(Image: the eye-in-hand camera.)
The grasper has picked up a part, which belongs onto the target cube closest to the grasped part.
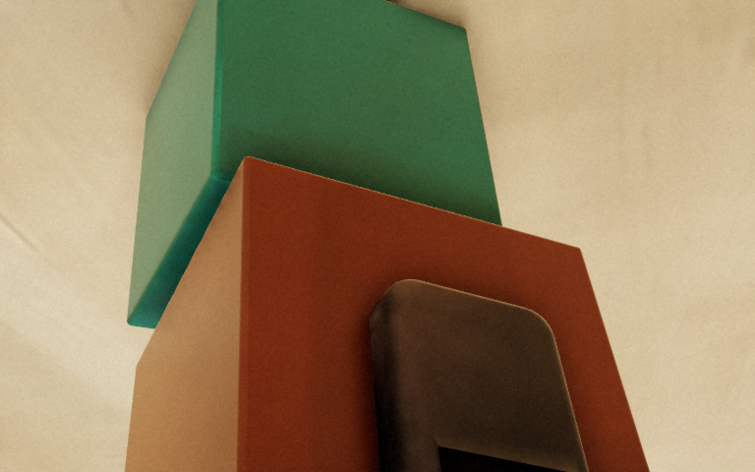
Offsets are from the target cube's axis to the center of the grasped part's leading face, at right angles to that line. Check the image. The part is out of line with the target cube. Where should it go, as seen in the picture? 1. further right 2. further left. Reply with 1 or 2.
2
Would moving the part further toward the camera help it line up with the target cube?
No
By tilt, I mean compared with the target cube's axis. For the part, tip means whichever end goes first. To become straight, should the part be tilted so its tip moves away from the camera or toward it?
It should be tilted so its tip moves toward the camera.
